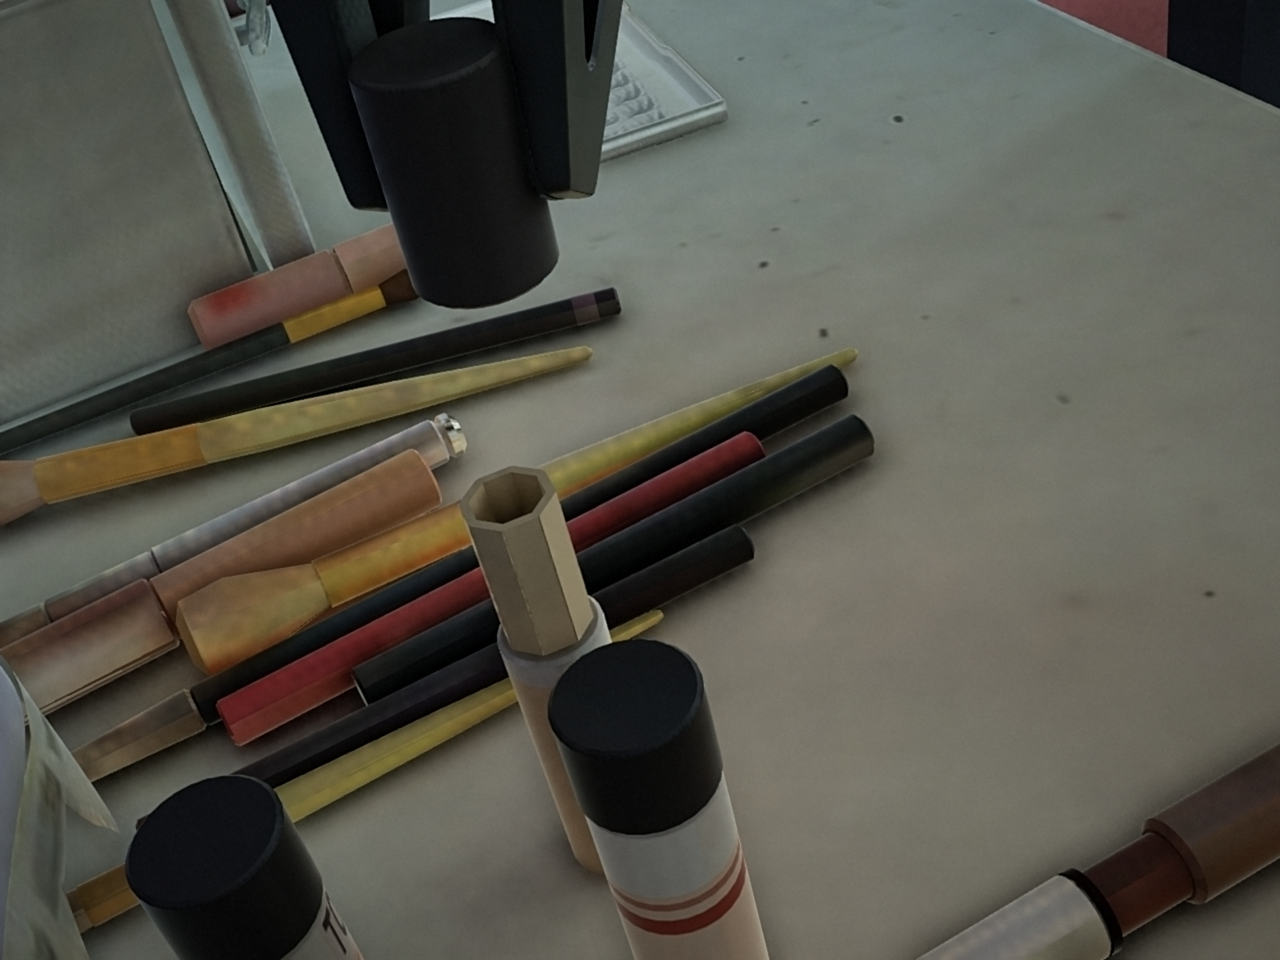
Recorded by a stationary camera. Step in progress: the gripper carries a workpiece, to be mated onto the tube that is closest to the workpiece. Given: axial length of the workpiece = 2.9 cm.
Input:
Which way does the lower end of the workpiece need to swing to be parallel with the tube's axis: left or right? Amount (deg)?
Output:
1° right

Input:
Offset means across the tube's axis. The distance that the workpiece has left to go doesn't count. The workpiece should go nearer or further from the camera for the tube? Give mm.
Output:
Further, 5 mm.

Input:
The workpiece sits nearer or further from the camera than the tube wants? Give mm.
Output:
Nearer, 5 mm.
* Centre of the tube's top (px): (507, 497)
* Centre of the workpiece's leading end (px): (487, 270)
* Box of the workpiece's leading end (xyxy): [414, 231, 560, 312]
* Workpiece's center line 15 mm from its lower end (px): (457, 161)
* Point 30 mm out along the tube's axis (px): (450, 323)
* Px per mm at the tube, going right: 7.1
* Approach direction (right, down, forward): [0.19, 0.76, 0.62]
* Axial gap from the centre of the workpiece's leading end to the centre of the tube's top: 39 mm
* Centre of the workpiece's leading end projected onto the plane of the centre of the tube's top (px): (557, 505)
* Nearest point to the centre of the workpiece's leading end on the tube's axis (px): (431, 266)
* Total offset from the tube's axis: 8 mm
